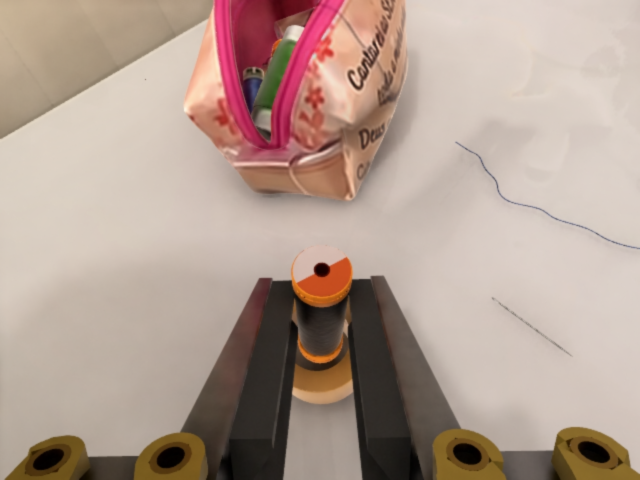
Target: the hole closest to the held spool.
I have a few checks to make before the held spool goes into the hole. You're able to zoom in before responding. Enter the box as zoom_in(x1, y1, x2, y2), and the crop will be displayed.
zoom_in(210, 250, 420, 460)
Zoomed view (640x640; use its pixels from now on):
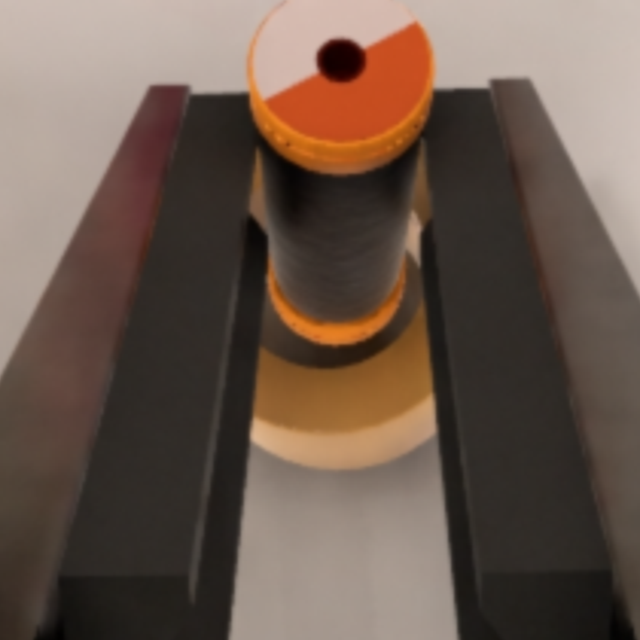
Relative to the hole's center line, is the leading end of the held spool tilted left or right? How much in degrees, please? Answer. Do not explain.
left, 5 deg
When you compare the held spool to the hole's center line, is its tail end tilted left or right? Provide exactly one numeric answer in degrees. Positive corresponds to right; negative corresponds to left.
5
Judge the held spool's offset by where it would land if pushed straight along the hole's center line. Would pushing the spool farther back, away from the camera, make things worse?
No
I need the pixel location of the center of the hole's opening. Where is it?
(324, 261)
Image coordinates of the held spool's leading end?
(336, 279)
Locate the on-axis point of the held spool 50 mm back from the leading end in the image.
(340, 102)
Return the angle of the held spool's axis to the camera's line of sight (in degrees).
20 deg
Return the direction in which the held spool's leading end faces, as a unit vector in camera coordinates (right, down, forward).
[-0.01, 0.55, 0.84]
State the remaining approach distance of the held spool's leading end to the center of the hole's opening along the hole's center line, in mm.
3 mm
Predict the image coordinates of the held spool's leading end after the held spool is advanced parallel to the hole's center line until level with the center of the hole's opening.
(338, 286)
